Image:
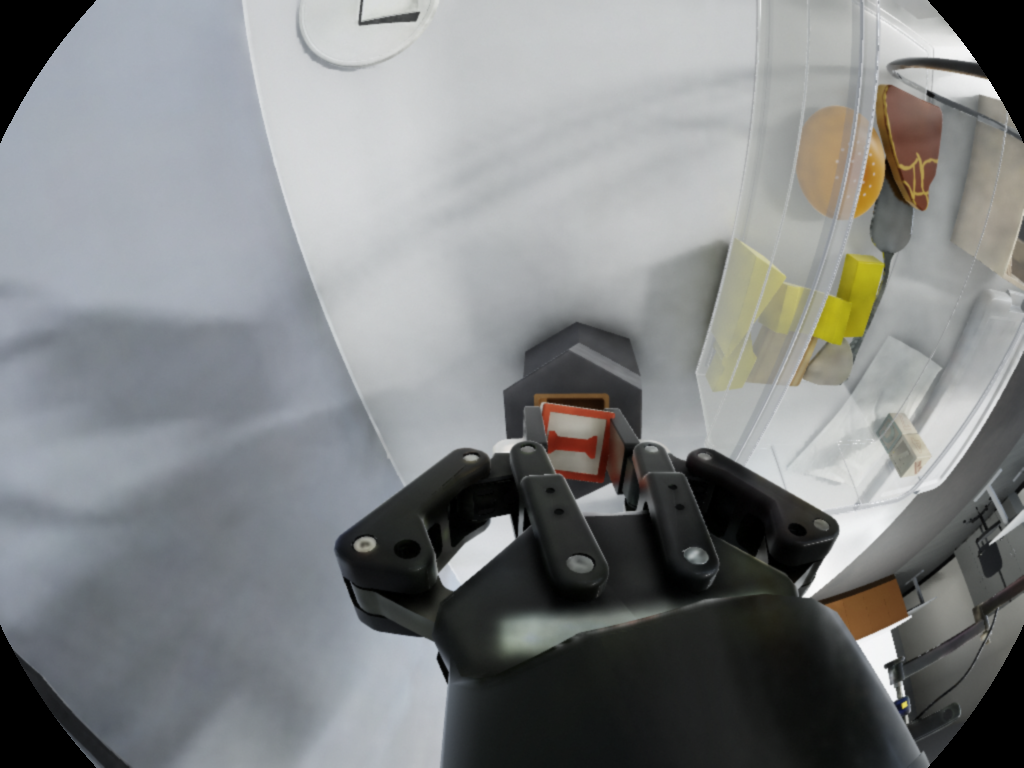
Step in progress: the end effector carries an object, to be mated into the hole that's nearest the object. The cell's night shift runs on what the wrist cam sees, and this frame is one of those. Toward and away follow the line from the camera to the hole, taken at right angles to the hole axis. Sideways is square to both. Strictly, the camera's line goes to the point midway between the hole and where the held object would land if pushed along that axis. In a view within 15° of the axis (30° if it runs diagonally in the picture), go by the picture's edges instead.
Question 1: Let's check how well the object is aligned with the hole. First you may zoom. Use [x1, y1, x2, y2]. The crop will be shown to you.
[520, 370, 640, 490]
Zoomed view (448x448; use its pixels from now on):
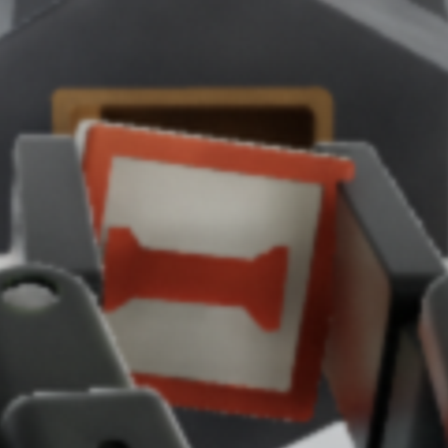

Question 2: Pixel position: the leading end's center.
[175, 249]

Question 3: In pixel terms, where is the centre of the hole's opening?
[192, 224]

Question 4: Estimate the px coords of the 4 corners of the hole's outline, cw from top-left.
[66, 105], [314, 105], [316, 341], [78, 333]

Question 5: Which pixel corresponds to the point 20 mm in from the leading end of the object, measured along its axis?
[192, 263]

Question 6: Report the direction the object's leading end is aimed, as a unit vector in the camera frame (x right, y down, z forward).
[0.04, 0.06, 1.00]

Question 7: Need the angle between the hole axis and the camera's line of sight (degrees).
20

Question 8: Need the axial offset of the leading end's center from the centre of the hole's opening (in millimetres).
10.5

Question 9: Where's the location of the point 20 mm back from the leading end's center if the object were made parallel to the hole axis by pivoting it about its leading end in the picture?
[146, 303]

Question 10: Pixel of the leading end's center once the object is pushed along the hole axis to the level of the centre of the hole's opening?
[189, 224]

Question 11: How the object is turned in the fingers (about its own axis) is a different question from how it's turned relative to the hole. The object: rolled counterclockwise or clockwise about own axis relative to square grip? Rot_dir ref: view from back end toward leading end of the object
Clockwise

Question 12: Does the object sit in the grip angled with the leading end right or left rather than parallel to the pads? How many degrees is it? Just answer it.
3° right

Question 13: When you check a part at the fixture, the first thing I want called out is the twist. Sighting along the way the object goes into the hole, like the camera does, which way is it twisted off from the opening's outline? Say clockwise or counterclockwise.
clockwise

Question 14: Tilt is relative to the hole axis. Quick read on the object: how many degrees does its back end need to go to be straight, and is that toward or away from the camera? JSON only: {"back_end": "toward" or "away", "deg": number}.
{"back_end": "away", "deg": 20}

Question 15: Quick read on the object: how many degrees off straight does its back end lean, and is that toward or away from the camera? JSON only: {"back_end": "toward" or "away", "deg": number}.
{"back_end": "toward", "deg": 20}

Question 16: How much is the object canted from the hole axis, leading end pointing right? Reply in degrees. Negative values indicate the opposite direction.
-7

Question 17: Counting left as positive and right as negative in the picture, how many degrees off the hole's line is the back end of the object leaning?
-7°
